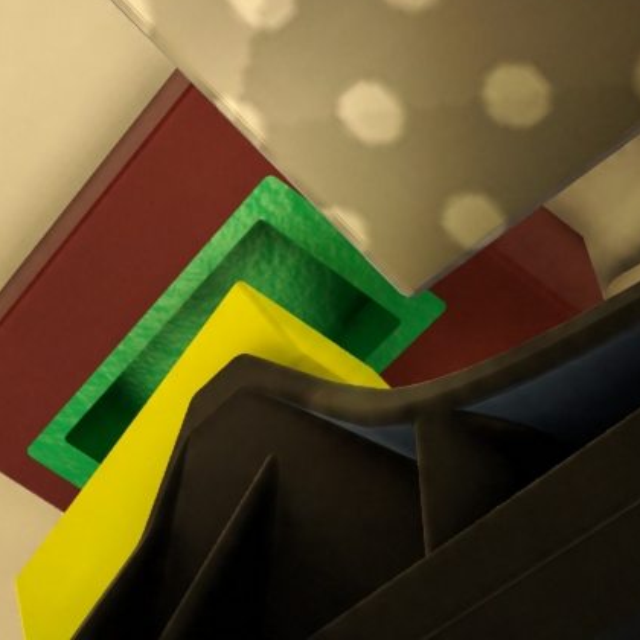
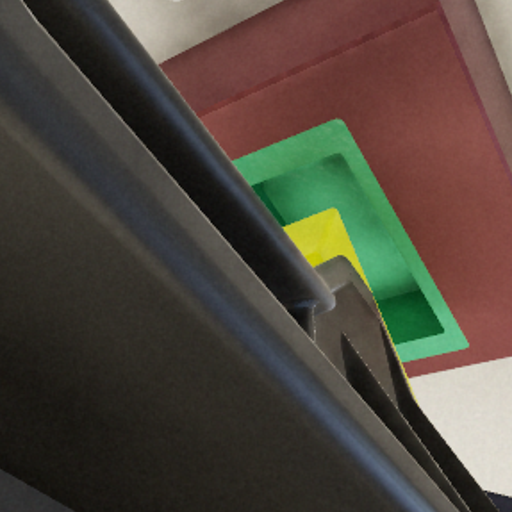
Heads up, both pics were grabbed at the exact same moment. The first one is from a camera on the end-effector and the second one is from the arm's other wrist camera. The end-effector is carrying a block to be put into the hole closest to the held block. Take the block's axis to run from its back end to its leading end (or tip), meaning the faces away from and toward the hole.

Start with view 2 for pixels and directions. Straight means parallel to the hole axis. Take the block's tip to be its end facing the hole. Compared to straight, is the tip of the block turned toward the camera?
No

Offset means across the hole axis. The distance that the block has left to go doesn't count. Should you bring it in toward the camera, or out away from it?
In toward the camera

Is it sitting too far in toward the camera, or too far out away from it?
Too far out away from it

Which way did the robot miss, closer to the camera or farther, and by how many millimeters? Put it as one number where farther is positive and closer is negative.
+1.6 mm

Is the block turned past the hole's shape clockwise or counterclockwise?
clockwise

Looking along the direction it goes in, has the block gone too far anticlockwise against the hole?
No
